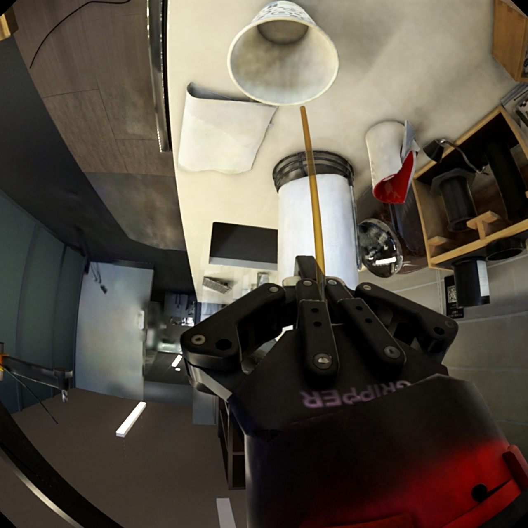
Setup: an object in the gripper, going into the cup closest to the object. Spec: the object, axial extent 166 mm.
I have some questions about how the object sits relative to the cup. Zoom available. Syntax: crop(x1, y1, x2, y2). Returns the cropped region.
crop(180, 0, 410, 230)
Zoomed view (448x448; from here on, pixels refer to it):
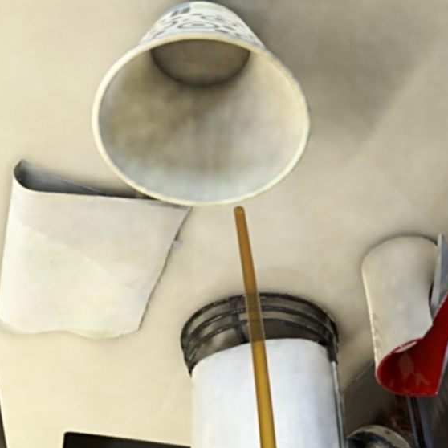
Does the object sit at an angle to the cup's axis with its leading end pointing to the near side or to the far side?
Far side
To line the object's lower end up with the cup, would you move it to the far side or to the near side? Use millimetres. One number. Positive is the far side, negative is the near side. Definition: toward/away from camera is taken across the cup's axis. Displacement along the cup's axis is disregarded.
-33
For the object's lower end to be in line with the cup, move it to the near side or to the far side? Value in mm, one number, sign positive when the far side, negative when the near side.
-33
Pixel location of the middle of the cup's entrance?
(202, 128)
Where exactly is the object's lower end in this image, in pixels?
(238, 209)
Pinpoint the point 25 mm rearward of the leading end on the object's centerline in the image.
(244, 243)
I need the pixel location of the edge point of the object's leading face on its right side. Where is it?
(244, 209)
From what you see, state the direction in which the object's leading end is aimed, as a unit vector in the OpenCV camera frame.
[0.01, -0.94, 0.34]
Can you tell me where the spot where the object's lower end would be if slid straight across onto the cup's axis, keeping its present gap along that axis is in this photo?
(202, 148)
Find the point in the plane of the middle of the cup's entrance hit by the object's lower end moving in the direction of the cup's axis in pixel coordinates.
(236, 187)
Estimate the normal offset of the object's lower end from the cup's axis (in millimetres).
35
